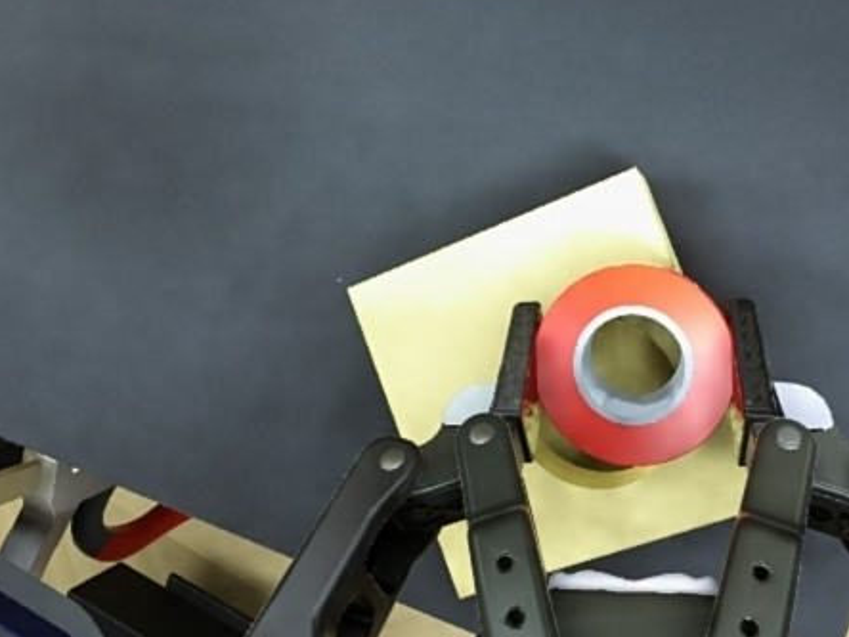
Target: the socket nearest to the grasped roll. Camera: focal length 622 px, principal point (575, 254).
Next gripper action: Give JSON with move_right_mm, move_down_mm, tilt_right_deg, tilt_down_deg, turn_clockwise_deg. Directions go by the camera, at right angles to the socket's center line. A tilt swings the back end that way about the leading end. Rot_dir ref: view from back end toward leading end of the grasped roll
{"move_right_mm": -13.0, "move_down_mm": 16.8, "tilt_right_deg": -4, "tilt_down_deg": 0, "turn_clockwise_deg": 0}
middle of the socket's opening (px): (593, 402)
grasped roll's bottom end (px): (635, 349)
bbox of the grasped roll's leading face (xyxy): [549, 261, 725, 437]
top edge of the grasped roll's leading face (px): (635, 261)
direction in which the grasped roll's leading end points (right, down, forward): [0.13, -0.01, 0.99]
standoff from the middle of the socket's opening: 3 mm
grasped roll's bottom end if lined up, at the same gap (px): (591, 405)
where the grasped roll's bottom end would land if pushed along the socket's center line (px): (637, 347)
